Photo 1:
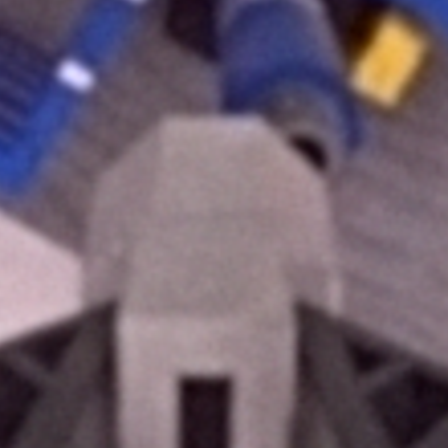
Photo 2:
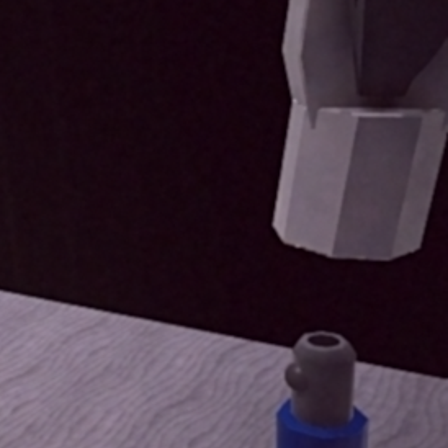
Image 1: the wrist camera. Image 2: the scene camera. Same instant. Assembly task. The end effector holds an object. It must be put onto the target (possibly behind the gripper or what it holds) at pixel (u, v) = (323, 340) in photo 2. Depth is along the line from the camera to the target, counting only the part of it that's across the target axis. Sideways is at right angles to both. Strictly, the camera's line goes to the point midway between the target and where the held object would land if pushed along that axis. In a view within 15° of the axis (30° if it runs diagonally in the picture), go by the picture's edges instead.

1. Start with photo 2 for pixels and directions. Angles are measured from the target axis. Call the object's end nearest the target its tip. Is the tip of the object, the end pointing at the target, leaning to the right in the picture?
No
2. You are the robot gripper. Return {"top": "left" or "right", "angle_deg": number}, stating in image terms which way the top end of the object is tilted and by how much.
{"top": "right", "angle_deg": 7.6}
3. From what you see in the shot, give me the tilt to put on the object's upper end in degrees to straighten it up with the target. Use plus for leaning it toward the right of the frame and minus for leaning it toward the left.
-7.6°
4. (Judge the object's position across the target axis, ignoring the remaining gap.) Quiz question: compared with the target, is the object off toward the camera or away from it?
Toward it
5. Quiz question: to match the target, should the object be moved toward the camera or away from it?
Away from it
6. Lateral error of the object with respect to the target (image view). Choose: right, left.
Right
